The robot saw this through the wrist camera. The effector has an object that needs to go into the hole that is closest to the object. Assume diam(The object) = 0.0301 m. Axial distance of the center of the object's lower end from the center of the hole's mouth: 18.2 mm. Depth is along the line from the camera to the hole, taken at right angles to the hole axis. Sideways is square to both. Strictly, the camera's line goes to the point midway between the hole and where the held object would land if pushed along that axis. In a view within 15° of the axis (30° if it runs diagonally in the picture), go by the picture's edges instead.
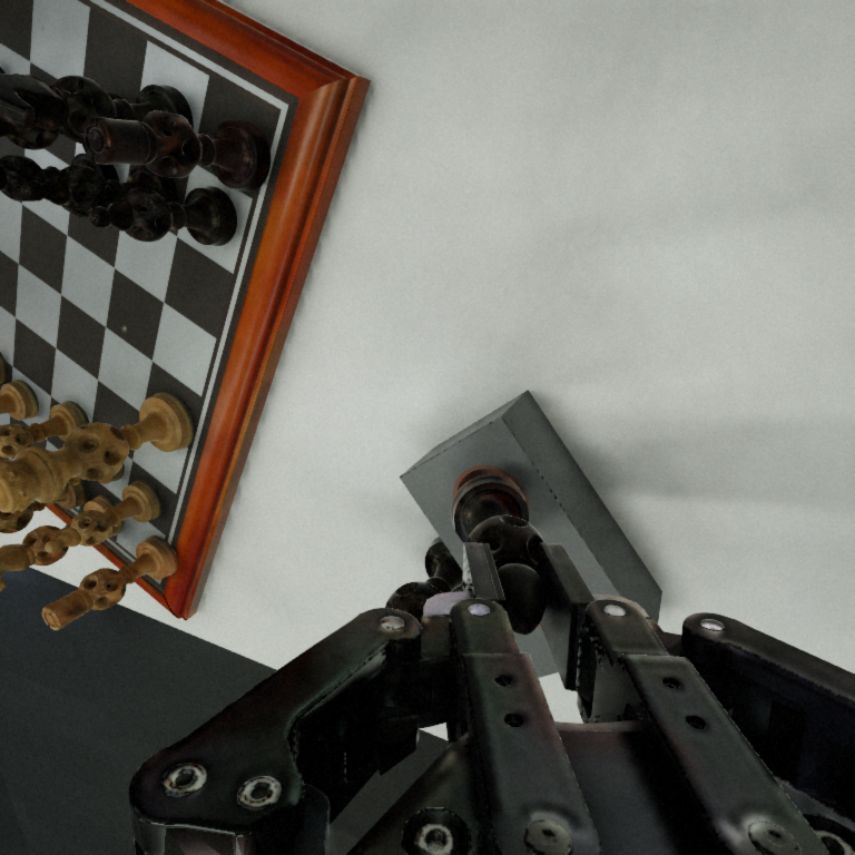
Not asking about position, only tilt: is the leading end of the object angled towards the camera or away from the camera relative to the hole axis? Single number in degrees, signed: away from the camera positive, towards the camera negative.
23
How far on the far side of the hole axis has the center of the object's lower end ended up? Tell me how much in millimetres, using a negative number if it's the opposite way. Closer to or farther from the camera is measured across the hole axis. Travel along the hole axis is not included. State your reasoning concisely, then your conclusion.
Leading end at [488, 511], hole at [490, 502]
Gap along the axis ≈ 18.2 mm
Pushed straight in, it lands at [502, 492]
Its miss has a component of 15.9 px towards the camera
Scale that way ≈ 2.0 px/mm
Offset = 15.9 / 2.0 = 8.0 mm
=> -8.0
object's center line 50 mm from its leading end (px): [508, 562]
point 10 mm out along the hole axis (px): [482, 512]
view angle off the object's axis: 19°
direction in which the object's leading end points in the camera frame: [-0.02, -0.17, 0.99]
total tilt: 28°
